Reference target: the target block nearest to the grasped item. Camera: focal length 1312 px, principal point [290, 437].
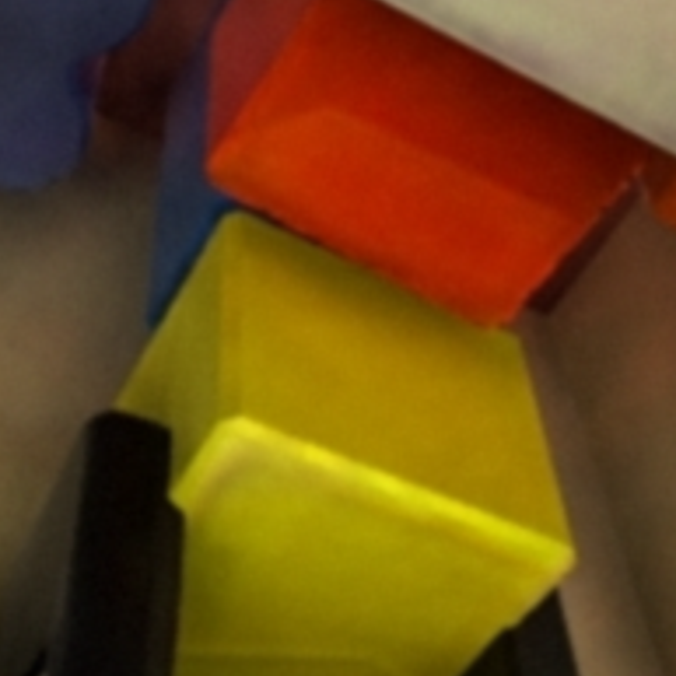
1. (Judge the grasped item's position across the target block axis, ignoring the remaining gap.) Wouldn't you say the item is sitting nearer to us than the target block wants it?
Yes
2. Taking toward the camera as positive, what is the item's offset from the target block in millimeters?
2.4 mm
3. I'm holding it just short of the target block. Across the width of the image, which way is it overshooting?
To the left.
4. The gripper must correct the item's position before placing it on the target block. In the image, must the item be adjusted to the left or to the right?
To the right
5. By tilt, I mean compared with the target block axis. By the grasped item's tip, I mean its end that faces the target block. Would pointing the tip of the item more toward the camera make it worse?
Yes
